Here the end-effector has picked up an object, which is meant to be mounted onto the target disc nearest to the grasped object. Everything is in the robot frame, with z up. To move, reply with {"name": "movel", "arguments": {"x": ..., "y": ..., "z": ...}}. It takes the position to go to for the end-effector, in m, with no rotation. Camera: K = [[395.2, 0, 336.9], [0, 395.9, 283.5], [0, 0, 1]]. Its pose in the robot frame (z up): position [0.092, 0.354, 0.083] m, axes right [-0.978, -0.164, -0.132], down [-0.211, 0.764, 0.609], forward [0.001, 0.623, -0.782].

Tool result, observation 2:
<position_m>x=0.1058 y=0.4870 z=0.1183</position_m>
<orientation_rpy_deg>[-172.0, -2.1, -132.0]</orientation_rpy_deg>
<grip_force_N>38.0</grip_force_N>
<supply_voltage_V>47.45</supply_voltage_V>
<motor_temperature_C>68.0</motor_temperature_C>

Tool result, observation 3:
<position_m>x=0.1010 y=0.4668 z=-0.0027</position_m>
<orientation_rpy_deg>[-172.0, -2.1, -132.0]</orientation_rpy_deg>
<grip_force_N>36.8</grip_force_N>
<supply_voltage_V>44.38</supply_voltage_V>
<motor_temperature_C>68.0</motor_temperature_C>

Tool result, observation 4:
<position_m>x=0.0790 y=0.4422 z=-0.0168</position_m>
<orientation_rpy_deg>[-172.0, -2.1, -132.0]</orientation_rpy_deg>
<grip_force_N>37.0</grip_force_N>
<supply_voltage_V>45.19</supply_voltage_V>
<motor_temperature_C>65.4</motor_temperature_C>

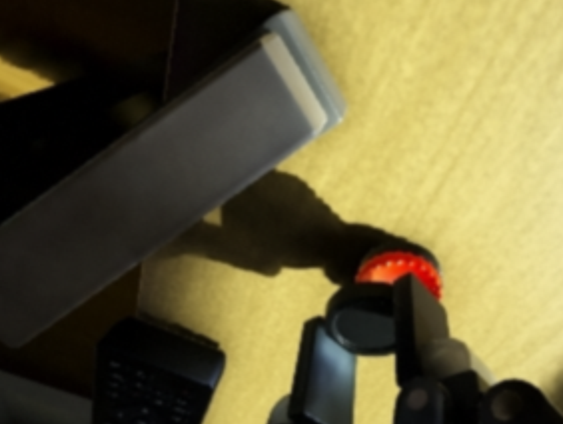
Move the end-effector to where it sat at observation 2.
{"name": "movel", "arguments": {"x": 0.1058, "y": 0.4870, "z": 0.1183}}
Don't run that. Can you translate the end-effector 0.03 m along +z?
{"name": "movel", "arguments": {"x": 0.0790, "y": 0.4422, "z": 0.0132}}
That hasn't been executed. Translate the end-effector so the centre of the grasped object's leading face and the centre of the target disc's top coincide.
{"name": "movel", "arguments": {"x": 0.0704, "y": 0.4435, "z": -0.0303}}
